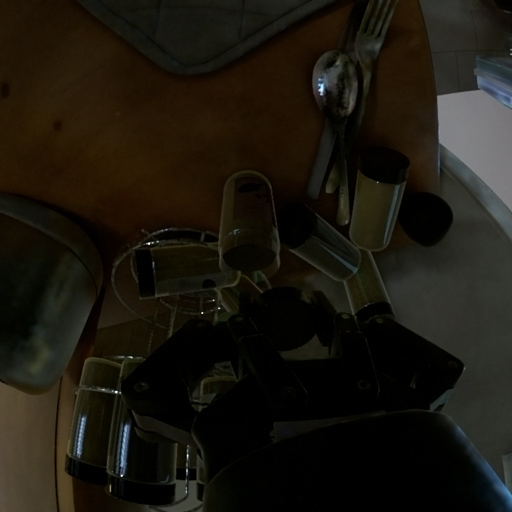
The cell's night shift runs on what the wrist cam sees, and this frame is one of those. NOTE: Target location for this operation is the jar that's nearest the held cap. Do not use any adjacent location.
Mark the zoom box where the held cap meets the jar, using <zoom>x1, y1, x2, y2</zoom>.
<zoom>190, 190, 380, 380</zoom>
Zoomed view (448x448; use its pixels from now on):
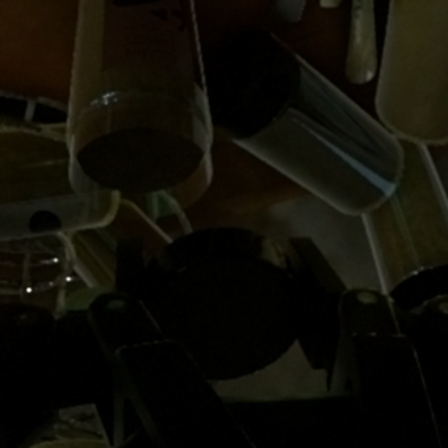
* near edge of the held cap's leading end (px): (214, 226)

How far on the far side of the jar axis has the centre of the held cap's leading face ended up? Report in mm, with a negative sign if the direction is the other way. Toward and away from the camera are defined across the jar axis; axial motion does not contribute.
+18.4

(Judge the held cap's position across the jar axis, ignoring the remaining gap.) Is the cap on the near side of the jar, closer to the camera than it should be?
No
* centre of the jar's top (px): (140, 153)

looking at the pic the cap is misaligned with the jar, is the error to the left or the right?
to the right

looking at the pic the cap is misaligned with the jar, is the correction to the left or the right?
to the left
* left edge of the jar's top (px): (75, 158)

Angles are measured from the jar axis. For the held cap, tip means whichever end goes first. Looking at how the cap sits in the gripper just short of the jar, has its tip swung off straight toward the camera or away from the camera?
Its tip has swung 22° away from the camera.

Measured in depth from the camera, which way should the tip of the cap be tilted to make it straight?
Toward the camera
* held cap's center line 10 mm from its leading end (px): (221, 316)
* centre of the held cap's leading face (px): (217, 293)
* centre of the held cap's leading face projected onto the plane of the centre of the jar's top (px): (205, 188)
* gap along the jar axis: 37.2 mm
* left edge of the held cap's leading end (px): (137, 300)
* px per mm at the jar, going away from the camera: 2.3
